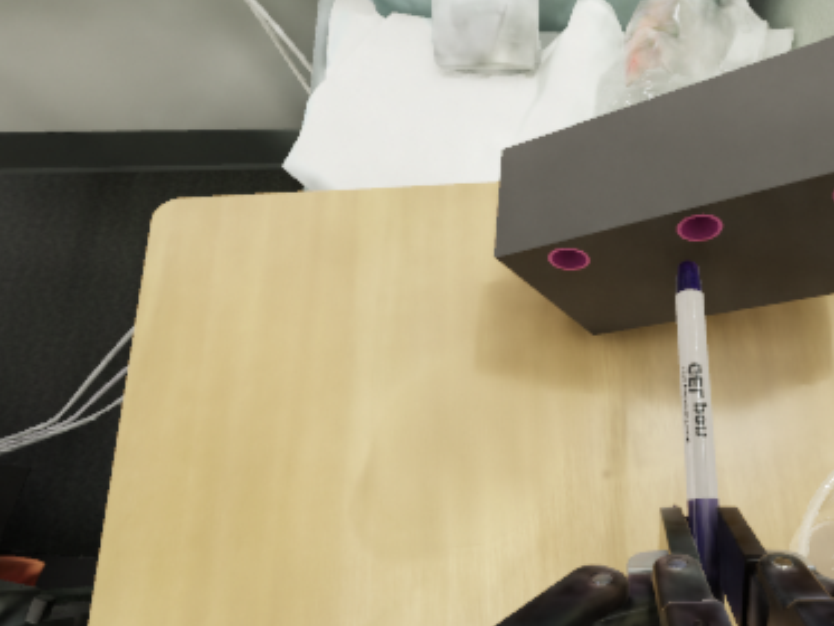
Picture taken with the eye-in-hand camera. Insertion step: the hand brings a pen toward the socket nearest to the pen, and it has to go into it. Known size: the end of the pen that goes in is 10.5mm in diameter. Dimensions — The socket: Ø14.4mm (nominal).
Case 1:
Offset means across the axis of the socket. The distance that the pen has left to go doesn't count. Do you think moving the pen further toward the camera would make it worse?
No
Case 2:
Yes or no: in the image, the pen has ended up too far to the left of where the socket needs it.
Yes
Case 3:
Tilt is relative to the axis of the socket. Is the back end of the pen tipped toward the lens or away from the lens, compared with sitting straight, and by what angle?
Toward the lens, 1.8°
